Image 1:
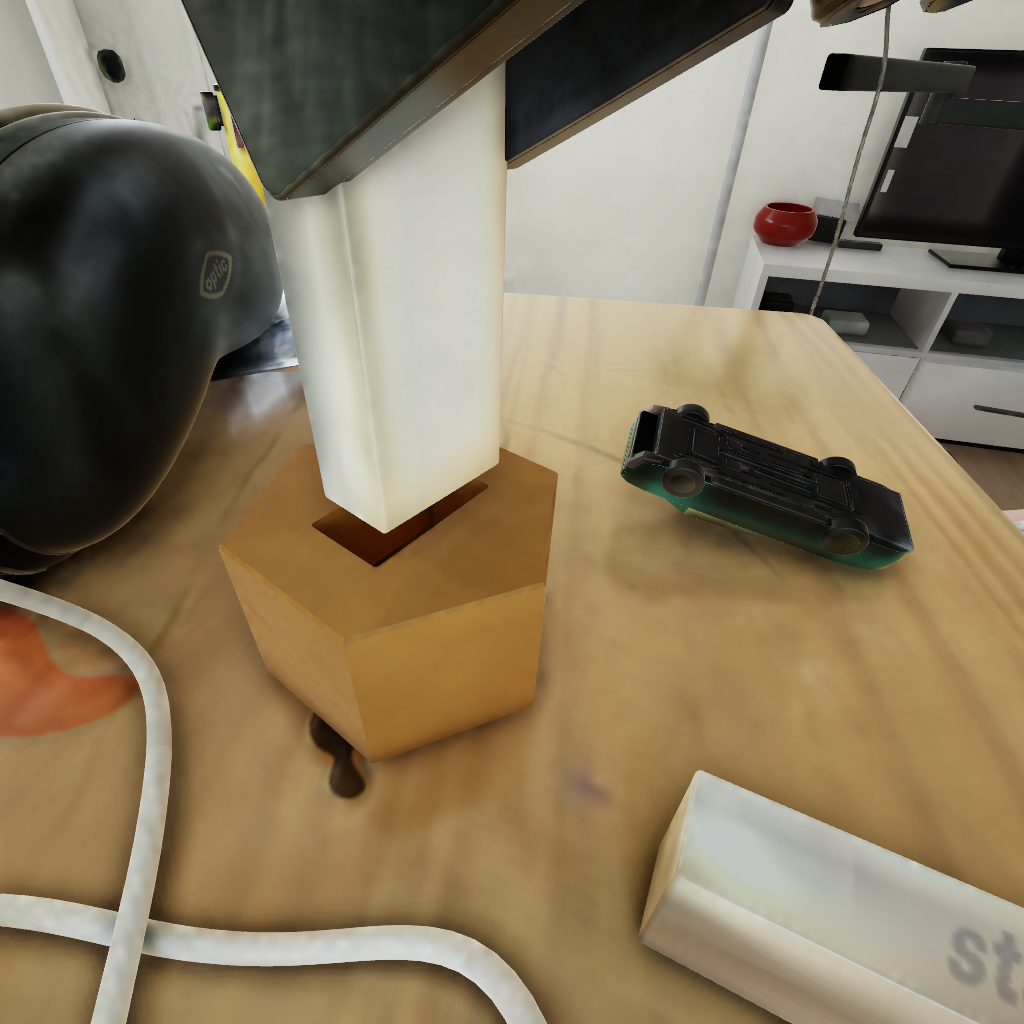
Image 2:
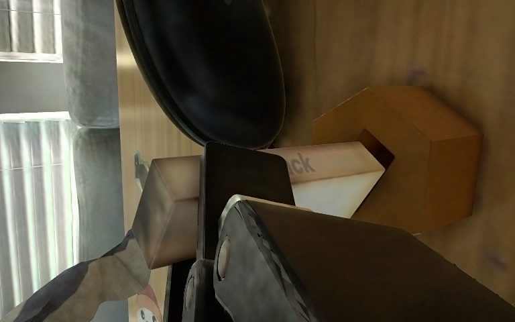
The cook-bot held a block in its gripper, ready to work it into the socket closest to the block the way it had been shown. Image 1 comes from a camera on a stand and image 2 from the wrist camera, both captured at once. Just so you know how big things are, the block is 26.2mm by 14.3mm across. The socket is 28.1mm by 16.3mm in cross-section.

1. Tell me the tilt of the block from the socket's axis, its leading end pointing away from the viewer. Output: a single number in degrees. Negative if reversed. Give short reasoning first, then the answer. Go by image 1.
Leading end at [416, 480]
30 mm back along its center line: [402, 293]
If it were straight, that would be at [400, 295]
The difference has a component of 1.8 px away from the viewer
At about 2.48 px/mm, that's 1.8 / 2.48 = 0.7 mm
Its back end leans asin(0.7 / 30) = 1° that way, so its leading end points toward the viewer
=> -1
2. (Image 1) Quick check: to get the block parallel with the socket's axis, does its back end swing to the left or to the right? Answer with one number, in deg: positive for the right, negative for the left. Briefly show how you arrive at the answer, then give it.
Leading end at [416, 480]
30 mm back along its center line: [402, 293]
If it were straight, that would be at [400, 295]
The difference has a component of 1.6 px to the right
At about 7.65 px/mm, that's 1.6 / 7.65 = 0.2 mm
Its back end leans asin(0.2 / 30) = 0° that way
=> 0
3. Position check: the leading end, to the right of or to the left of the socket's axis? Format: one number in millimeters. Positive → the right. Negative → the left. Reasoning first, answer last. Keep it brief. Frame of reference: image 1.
Leading end at [416, 480], socket at [404, 504]
Gap along the axis ≈ 7.4 mm
Pushed straight in, it lands at [419, 514]
Its miss has a component of 14.2 px to the right
Scale that way ≈ 5.77 px/mm
Offset = 14.2 / 5.77 = 2.5 mm
=> 2.5
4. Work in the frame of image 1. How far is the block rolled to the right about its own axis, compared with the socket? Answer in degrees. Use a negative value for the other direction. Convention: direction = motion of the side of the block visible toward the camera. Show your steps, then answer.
Across its leading end, its midline runs from [353, 516] to [470, 449]
Matched to the socket, that would run from [354, 517] to [468, 449]
So it's rolled about 2° to the left
=> -2
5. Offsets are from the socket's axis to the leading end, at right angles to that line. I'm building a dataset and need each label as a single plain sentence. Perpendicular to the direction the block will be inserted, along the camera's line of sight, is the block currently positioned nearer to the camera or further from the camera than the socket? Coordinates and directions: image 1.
It is positioned nearer to the camera.
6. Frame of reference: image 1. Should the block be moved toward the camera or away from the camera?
away from the camera
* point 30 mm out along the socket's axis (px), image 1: [386, 340]
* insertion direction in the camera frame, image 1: [-0.04, 0.78, 0.63]
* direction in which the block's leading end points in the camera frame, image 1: [-0.04, 0.79, 0.61]
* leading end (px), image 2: [353, 182]
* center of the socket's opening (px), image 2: [360, 171]
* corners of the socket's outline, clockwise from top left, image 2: [364, 127], [395, 156], [356, 213], [330, 183]
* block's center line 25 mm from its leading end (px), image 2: [300, 191]
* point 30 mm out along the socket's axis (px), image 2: [299, 182]
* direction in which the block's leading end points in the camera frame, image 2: [0.80, -0.08, 0.60]
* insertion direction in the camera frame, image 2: [0.80, -0.11, 0.59]
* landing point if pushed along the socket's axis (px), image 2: [367, 179]
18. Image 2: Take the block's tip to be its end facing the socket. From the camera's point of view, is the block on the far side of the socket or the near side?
The near side
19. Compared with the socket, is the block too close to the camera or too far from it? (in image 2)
Too close
